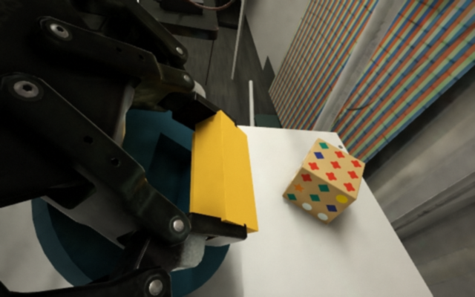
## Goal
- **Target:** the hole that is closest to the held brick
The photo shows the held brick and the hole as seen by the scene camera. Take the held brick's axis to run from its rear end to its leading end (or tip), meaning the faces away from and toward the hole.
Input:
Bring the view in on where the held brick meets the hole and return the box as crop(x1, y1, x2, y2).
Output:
crop(80, 60, 290, 270)
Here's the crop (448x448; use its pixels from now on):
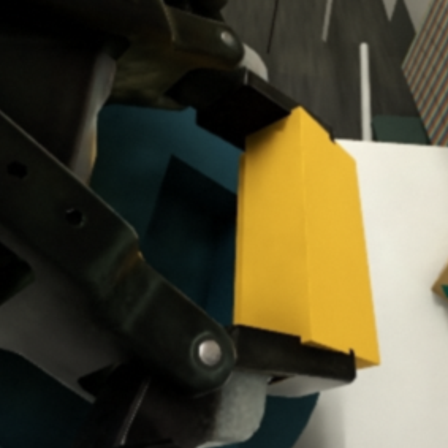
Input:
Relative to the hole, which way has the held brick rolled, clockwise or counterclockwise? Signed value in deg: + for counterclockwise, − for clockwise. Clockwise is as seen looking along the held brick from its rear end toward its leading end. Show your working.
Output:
Across its leading end, its midline runs from [266, 170] to [266, 361]
Matched to the hole, that would run from [275, 177] to [254, 357]
So it's rolled about 9° counterclockwise
Final answer: 9
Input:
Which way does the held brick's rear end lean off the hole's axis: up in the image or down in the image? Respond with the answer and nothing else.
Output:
down
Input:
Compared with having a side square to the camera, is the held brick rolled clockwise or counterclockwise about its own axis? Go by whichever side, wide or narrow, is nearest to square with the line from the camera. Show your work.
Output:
Across its leading end, its midline runs from [266, 170] to [266, 361]
Square to the camera, that would run from [234, 158] to [299, 355]
So it's rolled about 30° clockwise
Final answer: clockwise
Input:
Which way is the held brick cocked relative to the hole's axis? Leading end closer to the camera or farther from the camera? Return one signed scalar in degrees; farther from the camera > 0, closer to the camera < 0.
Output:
-7
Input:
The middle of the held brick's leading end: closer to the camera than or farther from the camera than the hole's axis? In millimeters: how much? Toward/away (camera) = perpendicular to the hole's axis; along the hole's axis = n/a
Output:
farther, 7.0 mm
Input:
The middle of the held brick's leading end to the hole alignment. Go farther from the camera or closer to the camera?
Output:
closer
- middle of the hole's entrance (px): [193, 263]
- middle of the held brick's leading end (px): [266, 255]
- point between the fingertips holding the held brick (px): [332, 253]
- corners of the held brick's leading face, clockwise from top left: [238, 149], [290, 188], [296, 369], [231, 352]
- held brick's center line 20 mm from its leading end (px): [326, 234]
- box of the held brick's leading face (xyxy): [231, 149, 296, 369]
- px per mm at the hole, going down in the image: 3.4
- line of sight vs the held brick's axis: 56°
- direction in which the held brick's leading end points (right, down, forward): [-0.86, 0.33, 0.40]
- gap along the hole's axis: 20.4 mm
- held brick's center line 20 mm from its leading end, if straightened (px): [318, 229]
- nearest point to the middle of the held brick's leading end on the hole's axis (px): [238, 238]
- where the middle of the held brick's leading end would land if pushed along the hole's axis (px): [221, 277]
